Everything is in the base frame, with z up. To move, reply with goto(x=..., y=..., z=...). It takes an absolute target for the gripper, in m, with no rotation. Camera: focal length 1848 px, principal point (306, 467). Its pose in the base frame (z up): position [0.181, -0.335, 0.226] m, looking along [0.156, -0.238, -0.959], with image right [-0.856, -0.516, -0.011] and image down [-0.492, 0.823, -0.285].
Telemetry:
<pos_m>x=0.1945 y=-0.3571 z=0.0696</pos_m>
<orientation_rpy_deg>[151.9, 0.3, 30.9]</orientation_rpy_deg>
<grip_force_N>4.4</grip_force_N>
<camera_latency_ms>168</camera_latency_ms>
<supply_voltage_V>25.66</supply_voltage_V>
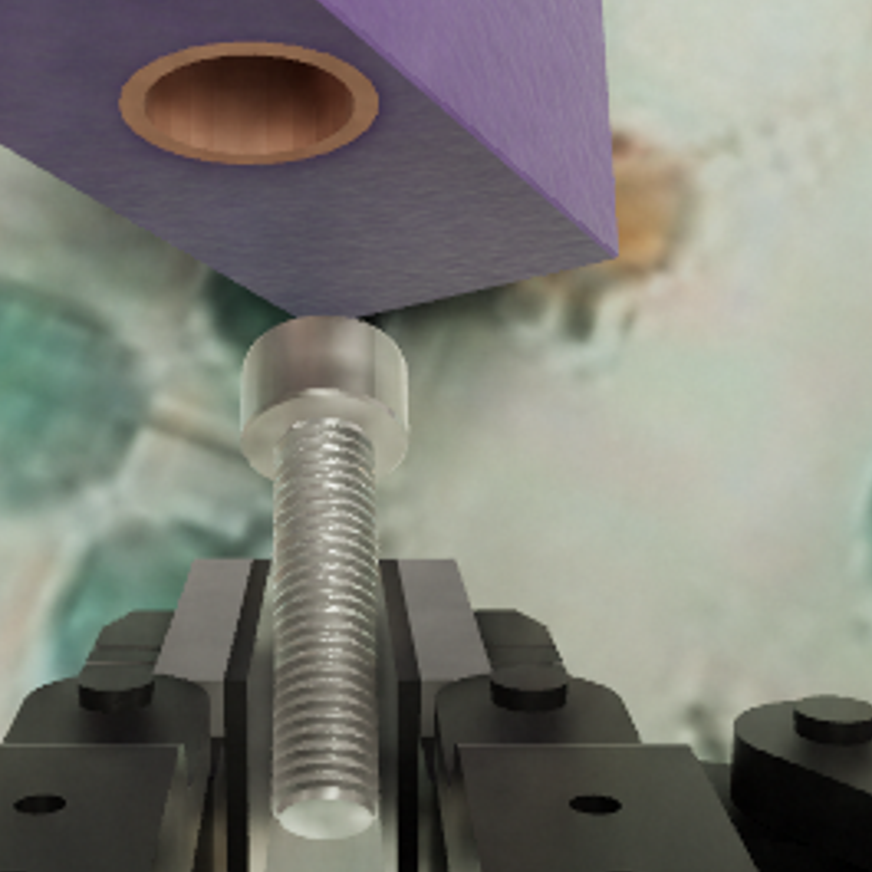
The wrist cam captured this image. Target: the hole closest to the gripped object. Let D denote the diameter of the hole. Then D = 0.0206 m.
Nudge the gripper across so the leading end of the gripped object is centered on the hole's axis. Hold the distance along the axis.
goto(x=0.2005, y=-0.3534, z=0.0833)
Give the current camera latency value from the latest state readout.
168 ms
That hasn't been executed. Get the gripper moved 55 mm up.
goto(x=0.1945, y=-0.3571, z=0.1246)
